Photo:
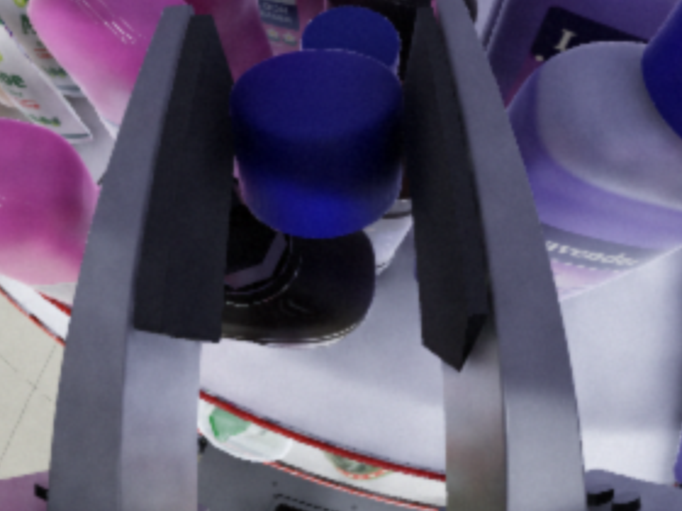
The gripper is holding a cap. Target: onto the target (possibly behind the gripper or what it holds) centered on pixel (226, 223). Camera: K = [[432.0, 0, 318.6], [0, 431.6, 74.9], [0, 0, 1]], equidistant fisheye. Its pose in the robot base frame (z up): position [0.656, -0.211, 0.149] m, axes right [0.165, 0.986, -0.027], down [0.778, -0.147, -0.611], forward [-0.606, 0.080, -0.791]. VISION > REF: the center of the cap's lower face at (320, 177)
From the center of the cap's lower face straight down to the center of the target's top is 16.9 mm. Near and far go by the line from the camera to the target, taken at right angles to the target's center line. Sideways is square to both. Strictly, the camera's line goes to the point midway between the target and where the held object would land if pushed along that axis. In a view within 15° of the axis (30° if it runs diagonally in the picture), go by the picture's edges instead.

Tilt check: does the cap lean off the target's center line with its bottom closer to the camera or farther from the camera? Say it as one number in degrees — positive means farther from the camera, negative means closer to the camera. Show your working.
Bottom at (320, 177)
10 mm back along its center line: (318, 132)
If it were straight, that would be at (319, 151)
The difference has a component of 20.4 px farther from the camera
At about 5.54 px/mm, that's 20.4 / 5.54 = 3.7 mm
Its top leans asin(3.7 / 10) = 22° that way, so its bottom points closer to the camera
=> -22
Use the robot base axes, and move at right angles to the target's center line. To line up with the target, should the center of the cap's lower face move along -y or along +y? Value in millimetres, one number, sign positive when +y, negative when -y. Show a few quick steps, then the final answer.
Move right ≈ -20.3 mm, along [-0.21, 0.98, 0.00]
Move farther from the camera ≈ 4.2 mm, along [-0.98, -0.21, 0.00]
y: -20.3 × 0.98 + 4.2 × -0.21 = -20.8 mm
=> -20.8
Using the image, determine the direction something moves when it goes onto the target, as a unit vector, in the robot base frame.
[0.00, 0.00, -1.00]
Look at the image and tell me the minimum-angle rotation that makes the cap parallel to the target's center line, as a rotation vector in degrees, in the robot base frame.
[3, 23, 0]
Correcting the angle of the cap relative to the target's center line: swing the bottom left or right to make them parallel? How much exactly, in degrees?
7 degrees right
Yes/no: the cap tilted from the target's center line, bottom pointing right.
No
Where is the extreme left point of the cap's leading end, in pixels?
(242, 196)
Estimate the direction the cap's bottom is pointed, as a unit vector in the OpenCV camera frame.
[0.04, 0.87, 0.49]
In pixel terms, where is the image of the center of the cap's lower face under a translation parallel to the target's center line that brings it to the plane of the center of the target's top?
(322, 209)
